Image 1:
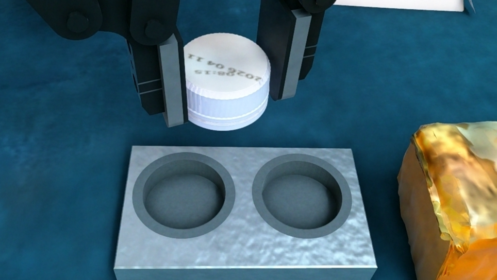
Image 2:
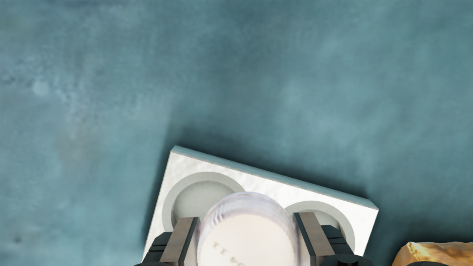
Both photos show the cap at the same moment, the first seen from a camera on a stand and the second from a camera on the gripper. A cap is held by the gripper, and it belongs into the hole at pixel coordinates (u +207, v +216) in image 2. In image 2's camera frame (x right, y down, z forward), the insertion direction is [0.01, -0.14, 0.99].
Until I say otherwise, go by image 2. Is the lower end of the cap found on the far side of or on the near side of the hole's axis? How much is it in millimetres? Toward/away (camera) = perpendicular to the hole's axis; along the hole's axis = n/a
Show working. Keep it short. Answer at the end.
Image 2: leading end at (247, 236), hole at (207, 216)
Image 1: leading end at (222, 96), hole at (184, 192)
Let g be the gap along the axis, d the offset away from image 2's camera, and s the offset to the right in image 2
s ≈ 16.3 mm
In image 2 it looks 3.9 mm out along the axis: 0.33 g + 0.94 d - 0.12 s = 3.9
In image 1 it looks 33.2 mm out along the axis: 0.56 g - 0.83 d + 0.07 s = 33.2
Solving: g = 43.7 mm, d = -9.1 mm
Answer: 9.1 mm to the near side
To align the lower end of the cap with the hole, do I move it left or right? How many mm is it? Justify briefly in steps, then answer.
Leading end at (247, 236), hole at (207, 216)
Gap along the axis ≈ 43.6 mm
Pushed straight in, it lands at (245, 200)
Its miss has a component of 35.9 px right
Scale that way ≈ 2.2 px/mm
Offset = 35.9 / 2.2 = 16.3 mm
Answer: 16.3 mm left
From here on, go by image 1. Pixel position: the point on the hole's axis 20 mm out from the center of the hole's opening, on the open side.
(182, 162)
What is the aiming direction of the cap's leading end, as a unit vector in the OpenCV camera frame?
[-0.06, 0.64, 0.77]
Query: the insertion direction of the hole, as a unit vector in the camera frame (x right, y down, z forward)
[-0.07, 0.64, 0.77]
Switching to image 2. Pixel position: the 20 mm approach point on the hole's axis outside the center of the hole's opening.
(204, 232)
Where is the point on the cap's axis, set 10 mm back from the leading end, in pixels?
(247, 248)
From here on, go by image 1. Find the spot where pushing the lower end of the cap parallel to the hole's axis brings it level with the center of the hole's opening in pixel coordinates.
(219, 168)
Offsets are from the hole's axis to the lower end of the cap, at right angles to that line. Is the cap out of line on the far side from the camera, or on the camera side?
On the far side from the camera, 11.7 mm.
